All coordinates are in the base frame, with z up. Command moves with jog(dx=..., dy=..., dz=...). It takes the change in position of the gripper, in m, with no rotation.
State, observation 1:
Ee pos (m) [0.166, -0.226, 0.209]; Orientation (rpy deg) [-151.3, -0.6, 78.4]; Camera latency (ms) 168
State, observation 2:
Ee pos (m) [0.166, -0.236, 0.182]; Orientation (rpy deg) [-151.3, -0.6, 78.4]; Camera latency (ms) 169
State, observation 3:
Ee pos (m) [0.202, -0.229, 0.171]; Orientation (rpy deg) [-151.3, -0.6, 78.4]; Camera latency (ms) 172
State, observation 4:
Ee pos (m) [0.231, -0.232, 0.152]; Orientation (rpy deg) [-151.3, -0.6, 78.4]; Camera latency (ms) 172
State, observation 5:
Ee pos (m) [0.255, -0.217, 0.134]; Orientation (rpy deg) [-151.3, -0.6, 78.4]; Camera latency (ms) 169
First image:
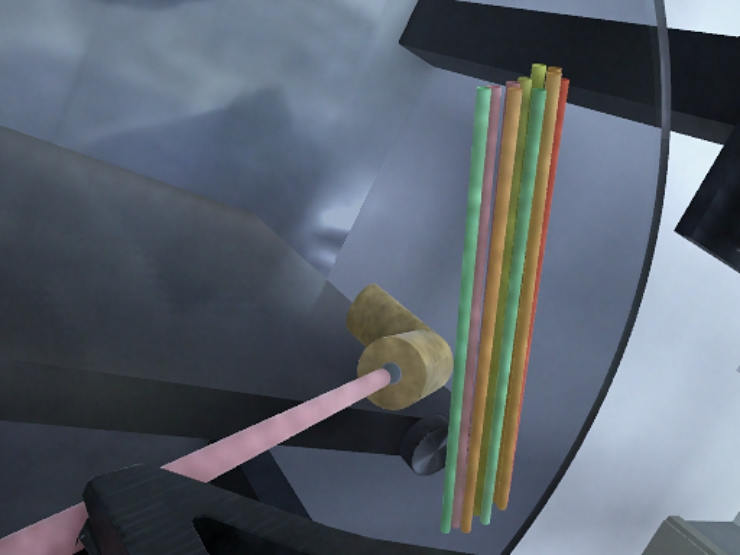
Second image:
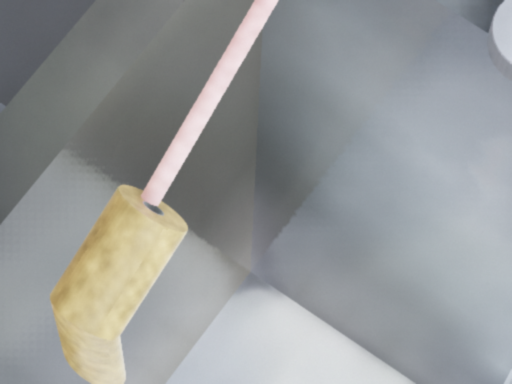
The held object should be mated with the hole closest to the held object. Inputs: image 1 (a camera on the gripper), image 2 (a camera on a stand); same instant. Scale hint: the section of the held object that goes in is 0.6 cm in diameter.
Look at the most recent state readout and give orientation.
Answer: [-151.3, -0.6, 78.4]
